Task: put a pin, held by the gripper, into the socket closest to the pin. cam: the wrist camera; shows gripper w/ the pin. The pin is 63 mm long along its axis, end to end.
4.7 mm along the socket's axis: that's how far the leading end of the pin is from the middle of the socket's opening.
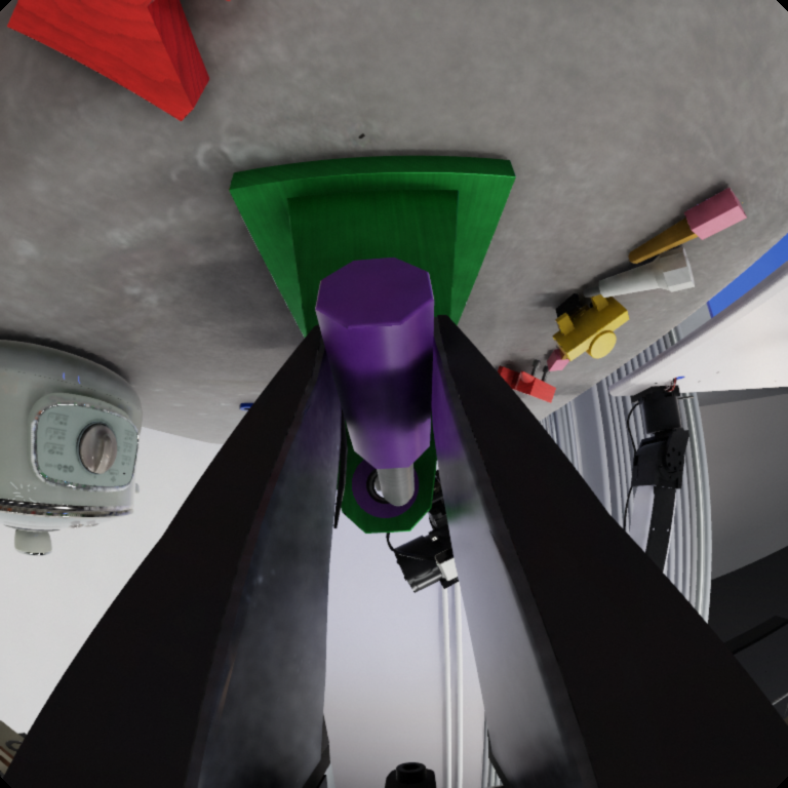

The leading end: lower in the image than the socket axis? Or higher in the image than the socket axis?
lower
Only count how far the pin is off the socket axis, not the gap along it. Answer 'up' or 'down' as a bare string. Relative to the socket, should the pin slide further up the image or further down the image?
up
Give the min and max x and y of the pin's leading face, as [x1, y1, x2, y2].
[385, 484, 411, 507]
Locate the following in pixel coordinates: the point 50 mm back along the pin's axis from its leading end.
x=382, y=359
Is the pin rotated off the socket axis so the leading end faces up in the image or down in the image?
down
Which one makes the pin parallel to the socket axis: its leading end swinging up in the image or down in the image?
up
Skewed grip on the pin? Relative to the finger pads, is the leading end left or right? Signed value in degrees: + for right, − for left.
0
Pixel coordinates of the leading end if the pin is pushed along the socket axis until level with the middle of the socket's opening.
x=398, y=495
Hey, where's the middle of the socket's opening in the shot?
x=385, y=484
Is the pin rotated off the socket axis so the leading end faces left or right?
right
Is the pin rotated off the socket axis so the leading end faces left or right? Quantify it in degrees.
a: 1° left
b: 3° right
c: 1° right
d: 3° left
b
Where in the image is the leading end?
x=398, y=495
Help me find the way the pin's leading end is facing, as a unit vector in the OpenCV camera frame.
[0.06, 0.62, 0.78]
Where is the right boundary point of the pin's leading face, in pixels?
x=411, y=495
